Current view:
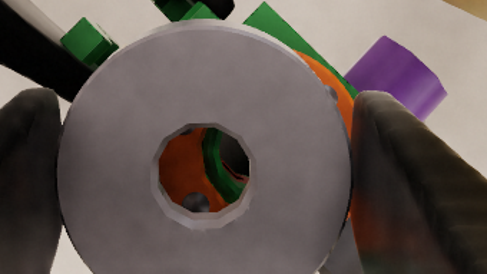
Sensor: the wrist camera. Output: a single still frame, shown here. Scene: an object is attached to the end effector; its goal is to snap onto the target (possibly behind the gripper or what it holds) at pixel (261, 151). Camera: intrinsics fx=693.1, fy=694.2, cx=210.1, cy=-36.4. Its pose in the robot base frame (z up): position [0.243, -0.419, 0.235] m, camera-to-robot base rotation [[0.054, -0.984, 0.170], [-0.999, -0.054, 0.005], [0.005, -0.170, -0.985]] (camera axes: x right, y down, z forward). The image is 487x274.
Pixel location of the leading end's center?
[204, 155]
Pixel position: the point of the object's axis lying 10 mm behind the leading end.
[203, 175]
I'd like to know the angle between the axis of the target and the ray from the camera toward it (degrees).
7°
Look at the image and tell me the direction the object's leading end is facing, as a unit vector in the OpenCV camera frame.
[0.01, -0.03, 1.00]
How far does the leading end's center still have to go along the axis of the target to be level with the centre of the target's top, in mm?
Can't tell exactly when looking along the axis: about 1 to 15 mm. A side view would settle it.
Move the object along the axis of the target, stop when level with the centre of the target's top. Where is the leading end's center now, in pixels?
[204, 150]
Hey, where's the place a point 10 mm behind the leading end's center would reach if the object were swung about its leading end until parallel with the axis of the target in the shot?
[204, 162]
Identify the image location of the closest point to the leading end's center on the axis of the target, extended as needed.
[265, 157]
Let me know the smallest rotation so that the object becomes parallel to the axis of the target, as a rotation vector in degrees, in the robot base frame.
[0, 11, 0]
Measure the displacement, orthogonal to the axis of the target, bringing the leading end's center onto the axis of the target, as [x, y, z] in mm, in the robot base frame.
[0.3, -10.4, 0.0]
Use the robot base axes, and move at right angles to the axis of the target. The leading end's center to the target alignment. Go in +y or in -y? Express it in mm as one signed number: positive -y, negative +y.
10.4
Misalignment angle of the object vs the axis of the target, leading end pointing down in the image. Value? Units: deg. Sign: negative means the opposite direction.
-11
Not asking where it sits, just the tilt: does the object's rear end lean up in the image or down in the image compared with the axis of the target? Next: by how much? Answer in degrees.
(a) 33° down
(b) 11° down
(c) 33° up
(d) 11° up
b
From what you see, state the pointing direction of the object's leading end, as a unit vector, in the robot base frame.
[0.20, 0.00, -0.98]
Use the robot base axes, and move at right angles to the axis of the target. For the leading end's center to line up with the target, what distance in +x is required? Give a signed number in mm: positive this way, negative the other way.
0.3
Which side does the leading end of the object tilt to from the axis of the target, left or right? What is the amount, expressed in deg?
Right, 1°
